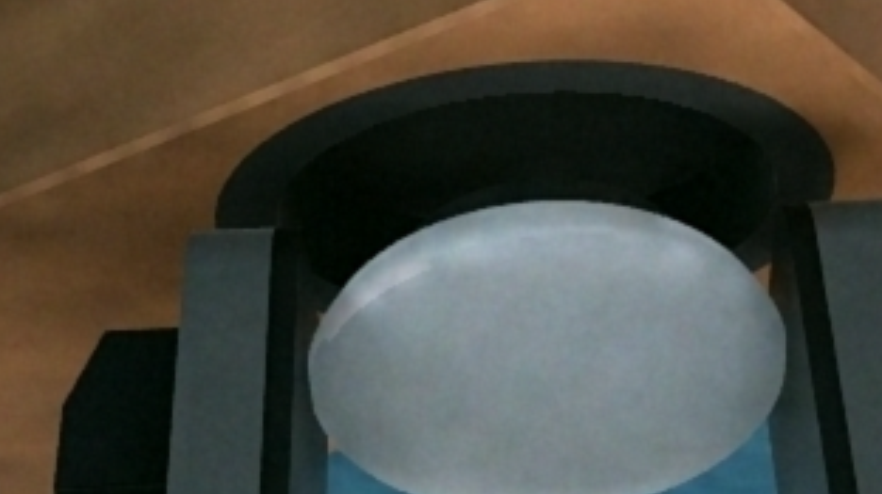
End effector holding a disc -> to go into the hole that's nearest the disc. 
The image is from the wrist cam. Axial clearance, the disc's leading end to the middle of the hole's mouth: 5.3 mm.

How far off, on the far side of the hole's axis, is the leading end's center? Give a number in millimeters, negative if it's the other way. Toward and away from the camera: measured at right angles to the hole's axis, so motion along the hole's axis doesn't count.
-1.6

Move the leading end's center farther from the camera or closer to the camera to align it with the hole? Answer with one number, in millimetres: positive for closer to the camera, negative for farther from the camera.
-1.6

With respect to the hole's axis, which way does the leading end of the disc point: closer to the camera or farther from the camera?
Farther

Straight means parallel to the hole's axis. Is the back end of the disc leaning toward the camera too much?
Yes

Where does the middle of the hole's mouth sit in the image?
[529, 211]

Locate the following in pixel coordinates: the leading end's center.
[543, 274]

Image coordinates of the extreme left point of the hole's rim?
[277, 232]

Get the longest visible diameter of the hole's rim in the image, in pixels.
500 px

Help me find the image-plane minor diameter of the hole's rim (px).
217 px

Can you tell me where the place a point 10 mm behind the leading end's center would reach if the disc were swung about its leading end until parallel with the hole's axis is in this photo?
[555, 422]
